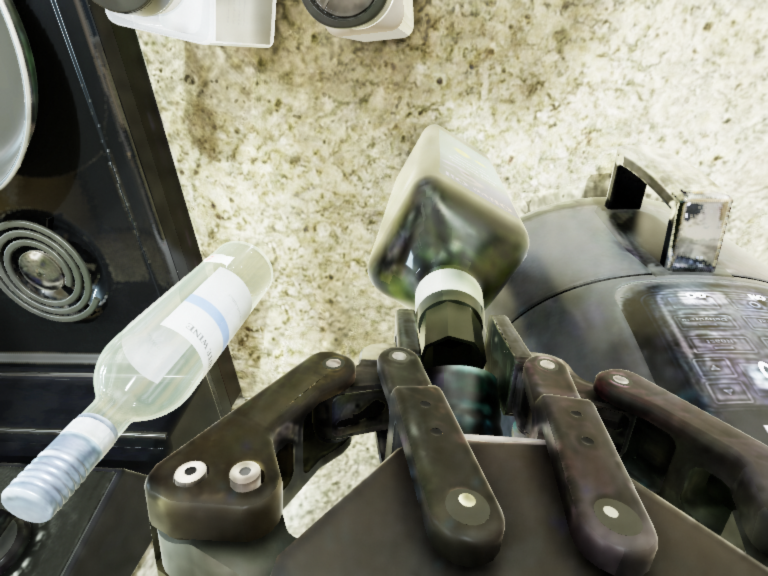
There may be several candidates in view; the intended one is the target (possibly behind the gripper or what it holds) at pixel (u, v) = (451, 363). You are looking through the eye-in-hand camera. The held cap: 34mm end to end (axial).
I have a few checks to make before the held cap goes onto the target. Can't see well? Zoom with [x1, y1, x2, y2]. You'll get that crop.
[390, 290, 540, 440]
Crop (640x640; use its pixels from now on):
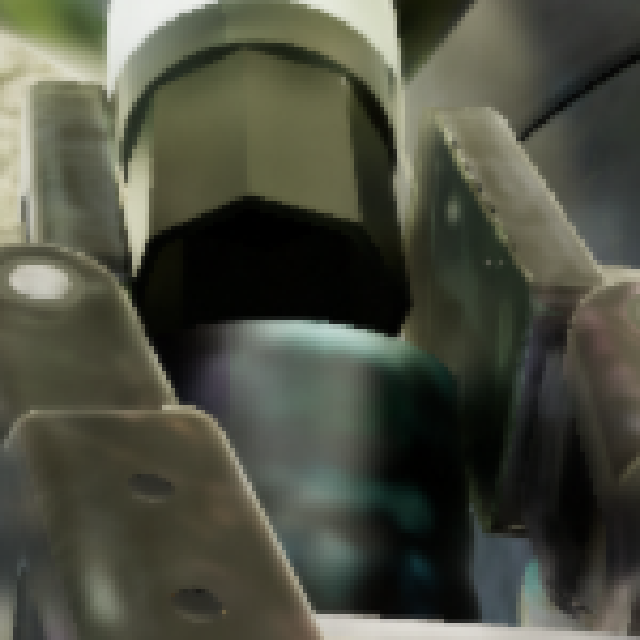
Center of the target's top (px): (262,315)
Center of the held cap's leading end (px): (269,398)
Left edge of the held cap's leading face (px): (85,399)
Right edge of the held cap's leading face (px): (459,397)
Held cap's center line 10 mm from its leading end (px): (274,515)
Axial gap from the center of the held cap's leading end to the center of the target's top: 10.6 mm
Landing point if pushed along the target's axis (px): (266,318)
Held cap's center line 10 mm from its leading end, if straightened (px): (273,483)
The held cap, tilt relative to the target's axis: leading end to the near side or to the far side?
Near side
